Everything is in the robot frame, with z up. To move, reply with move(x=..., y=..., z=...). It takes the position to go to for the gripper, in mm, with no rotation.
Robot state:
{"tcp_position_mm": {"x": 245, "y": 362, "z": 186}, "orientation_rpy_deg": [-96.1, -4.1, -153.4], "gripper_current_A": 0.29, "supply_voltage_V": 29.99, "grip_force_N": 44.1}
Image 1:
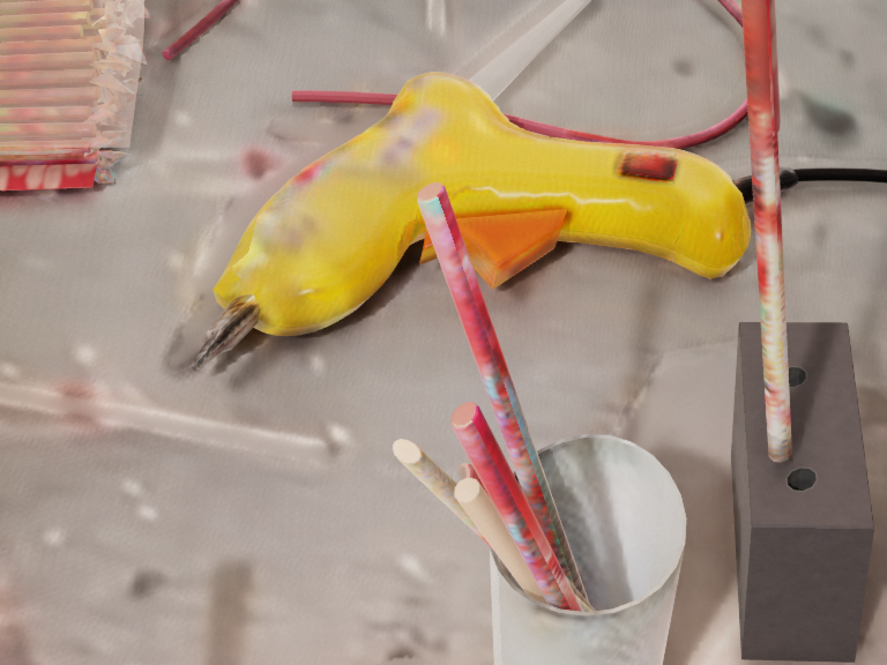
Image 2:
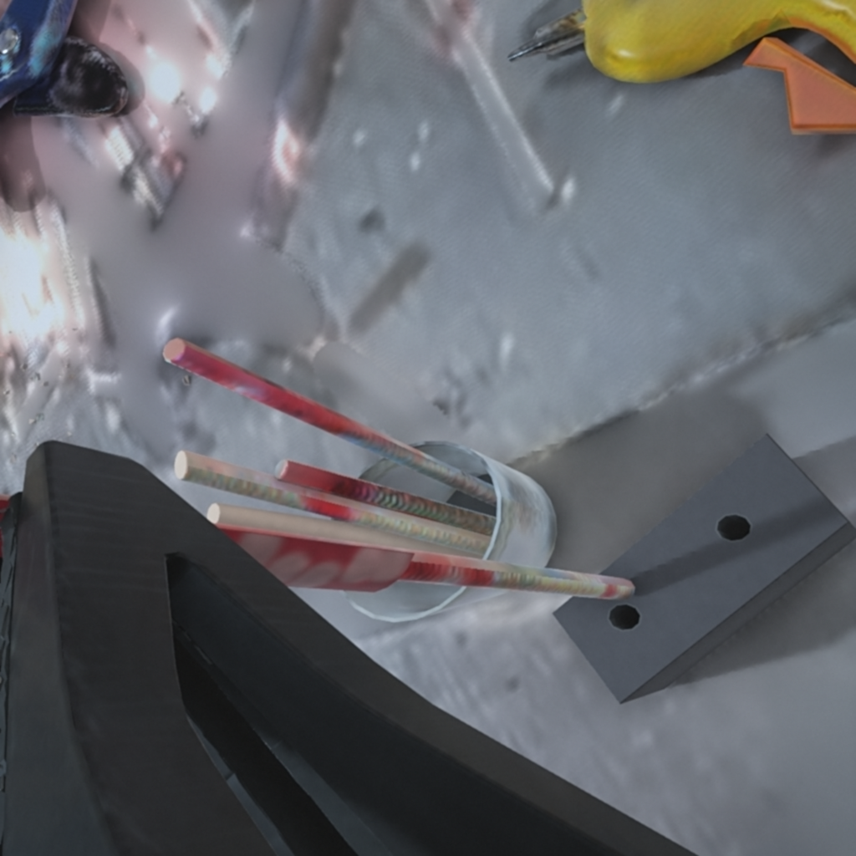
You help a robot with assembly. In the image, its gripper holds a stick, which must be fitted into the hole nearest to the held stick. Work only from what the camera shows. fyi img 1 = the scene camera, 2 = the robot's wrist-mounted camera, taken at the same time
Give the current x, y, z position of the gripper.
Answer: {"x": 245, "y": 362, "z": 186}
